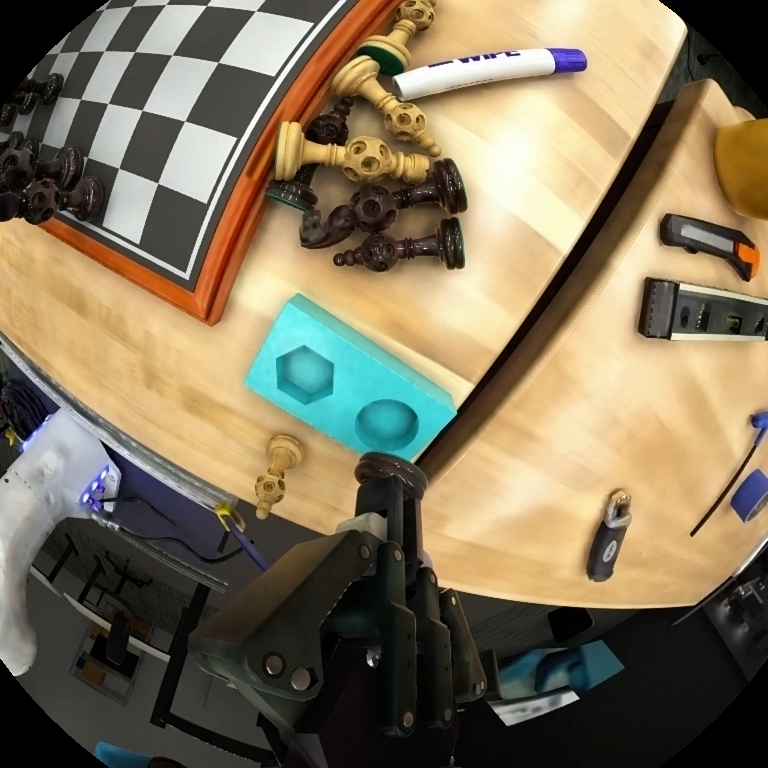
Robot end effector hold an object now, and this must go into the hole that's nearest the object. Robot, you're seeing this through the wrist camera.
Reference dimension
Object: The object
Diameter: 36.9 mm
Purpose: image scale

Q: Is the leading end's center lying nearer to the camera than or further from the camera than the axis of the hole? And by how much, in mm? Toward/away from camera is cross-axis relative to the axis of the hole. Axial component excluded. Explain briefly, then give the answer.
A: Leading end at (394, 470), hole at (386, 426)
Gap along the axis ≈ 42.7 mm
Pushed straight in, it lands at (394, 422)
Its miss has a component of 4.1 px nearer to the camera
Scale that way ≈ 1.34 px/mm
Offset = 4.1 / 1.34 = 3.1 mm
=> 3.1 mm nearer
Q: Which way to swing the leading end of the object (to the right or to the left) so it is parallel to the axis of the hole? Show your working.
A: Leading end at (394, 470)
10 mm back along its center line: (386, 487)
If it were straight, that would be at (394, 484)
The difference has a component of 7.7 px to the left
At about 2.08 px/mm, that's 7.7 / 2.08 = 3.7 mm
Its back end leans asin(3.7 / 10) = 22° that way, so its leading end points to the right
=> left
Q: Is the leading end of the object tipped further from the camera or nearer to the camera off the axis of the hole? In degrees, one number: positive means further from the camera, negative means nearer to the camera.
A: -22
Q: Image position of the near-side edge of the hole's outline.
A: (386, 398)
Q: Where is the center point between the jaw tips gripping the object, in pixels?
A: (388, 491)
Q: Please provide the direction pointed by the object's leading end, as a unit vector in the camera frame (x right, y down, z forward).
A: [0.39, -0.70, 0.59]
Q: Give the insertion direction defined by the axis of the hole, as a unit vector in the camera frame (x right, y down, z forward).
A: [0.02, -0.47, 0.88]
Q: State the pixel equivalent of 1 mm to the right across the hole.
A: 1.6
